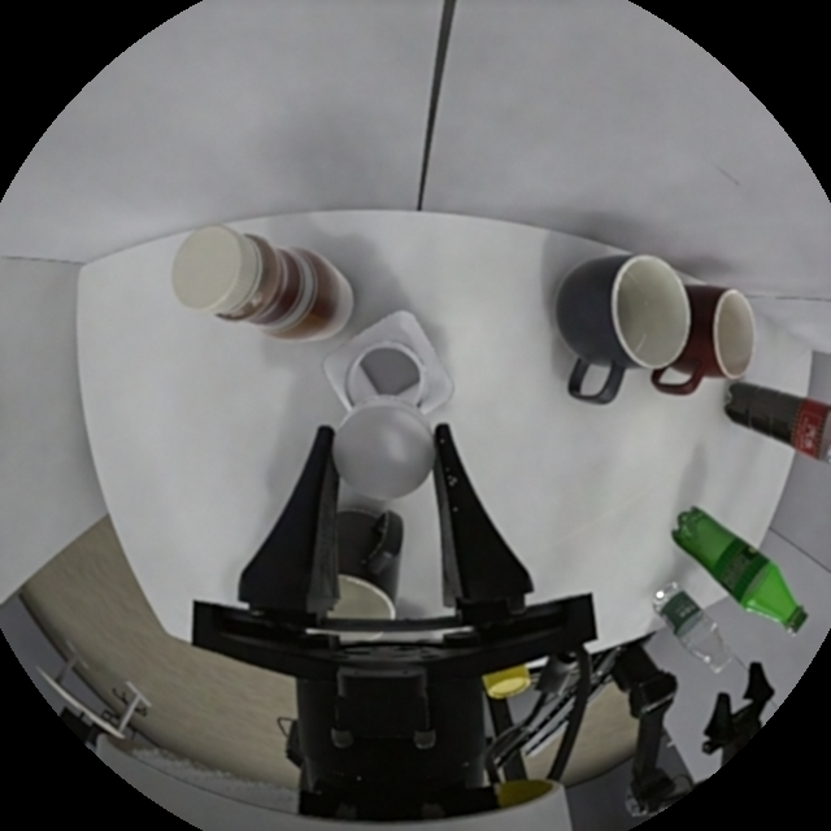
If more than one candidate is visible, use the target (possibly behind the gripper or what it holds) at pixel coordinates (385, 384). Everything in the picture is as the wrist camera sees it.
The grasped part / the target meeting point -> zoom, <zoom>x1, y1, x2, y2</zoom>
<zoom>180, 260, 510, 590</zoom>
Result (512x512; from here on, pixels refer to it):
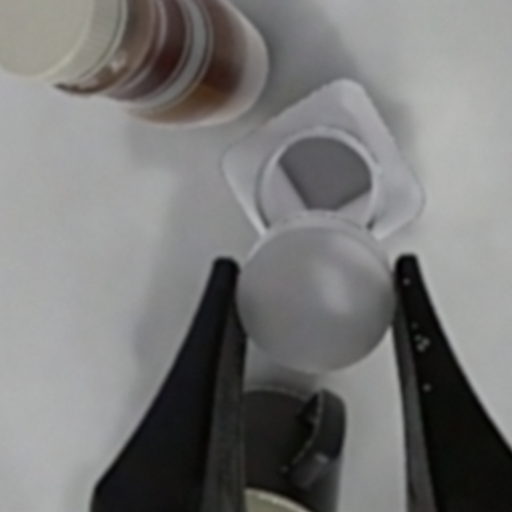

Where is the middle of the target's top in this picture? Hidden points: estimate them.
(318, 194)

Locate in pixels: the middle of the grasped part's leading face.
(318, 282)

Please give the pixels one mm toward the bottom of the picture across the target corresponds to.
3.5

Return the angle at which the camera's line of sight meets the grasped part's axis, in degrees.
21

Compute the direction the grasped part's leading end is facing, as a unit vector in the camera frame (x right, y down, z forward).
[-0.04, -0.27, 0.96]

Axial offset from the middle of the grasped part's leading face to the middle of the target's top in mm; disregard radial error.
Unclear from nearly end-on: probably 0 to 11 mm. A look from the side would help.

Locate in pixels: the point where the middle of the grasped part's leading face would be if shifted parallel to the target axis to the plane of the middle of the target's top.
(319, 277)

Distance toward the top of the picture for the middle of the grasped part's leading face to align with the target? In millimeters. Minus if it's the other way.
24.4

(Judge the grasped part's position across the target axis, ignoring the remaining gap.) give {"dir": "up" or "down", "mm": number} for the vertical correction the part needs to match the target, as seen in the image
{"dir": "up", "mm": 24.4}

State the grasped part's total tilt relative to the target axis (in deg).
1

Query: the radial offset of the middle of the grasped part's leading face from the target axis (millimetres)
24.4
